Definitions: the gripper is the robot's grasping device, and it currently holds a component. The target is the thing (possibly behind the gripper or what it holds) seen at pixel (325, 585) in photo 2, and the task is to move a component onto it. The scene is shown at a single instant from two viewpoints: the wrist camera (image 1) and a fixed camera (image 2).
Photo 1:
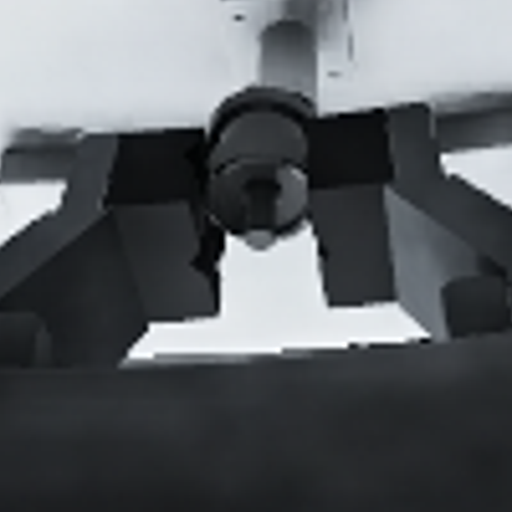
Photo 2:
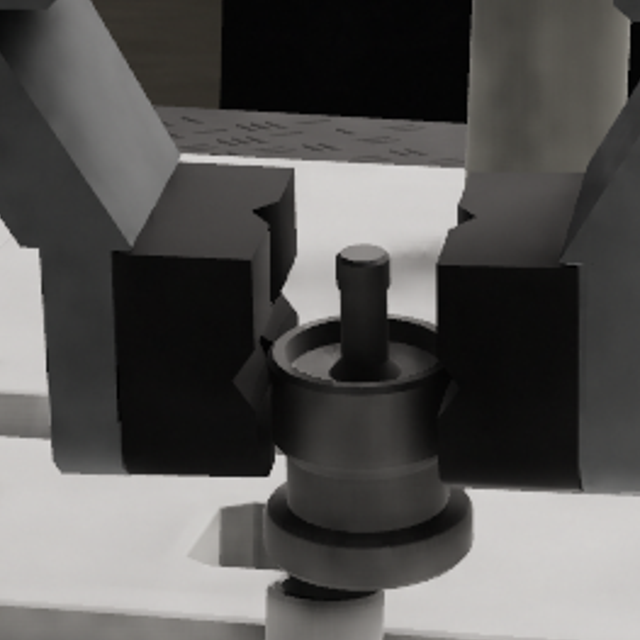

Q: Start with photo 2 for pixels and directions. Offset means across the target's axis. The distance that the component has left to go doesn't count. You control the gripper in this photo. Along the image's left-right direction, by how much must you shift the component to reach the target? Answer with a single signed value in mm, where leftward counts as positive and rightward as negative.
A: +3 mm
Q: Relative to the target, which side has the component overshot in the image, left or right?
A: Right
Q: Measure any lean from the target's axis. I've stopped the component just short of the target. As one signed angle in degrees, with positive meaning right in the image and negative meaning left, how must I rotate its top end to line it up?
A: 3°
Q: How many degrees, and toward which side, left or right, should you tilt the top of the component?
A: 3 degrees, right
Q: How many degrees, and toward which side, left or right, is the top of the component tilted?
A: 3 degrees, left
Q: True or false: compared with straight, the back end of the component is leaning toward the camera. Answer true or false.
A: true
